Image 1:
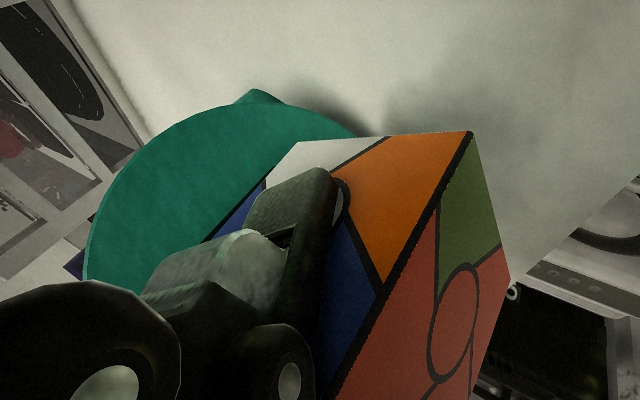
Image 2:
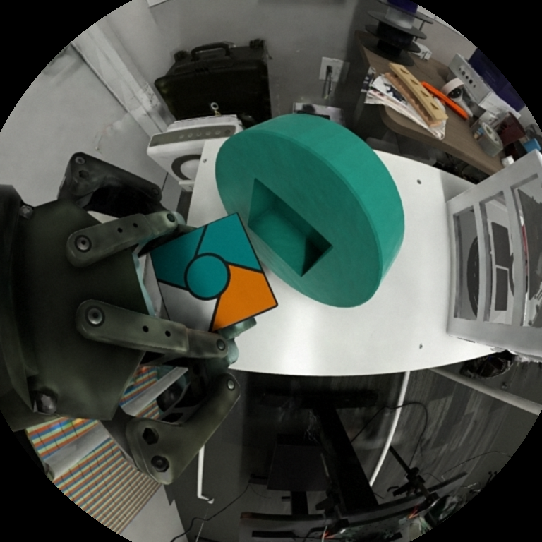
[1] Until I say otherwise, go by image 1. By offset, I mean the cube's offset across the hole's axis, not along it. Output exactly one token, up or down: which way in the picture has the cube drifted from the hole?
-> up
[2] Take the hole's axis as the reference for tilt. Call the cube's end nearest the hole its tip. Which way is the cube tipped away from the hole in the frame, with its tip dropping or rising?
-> rising
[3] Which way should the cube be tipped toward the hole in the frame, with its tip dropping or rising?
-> dropping
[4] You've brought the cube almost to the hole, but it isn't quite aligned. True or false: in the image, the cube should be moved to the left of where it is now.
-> False
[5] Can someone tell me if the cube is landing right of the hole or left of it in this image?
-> It's landing left of it.
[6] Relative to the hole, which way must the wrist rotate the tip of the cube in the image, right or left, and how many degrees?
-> Right, 22 degrees
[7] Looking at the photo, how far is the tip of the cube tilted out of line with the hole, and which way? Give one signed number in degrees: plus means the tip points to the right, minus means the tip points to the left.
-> -22°
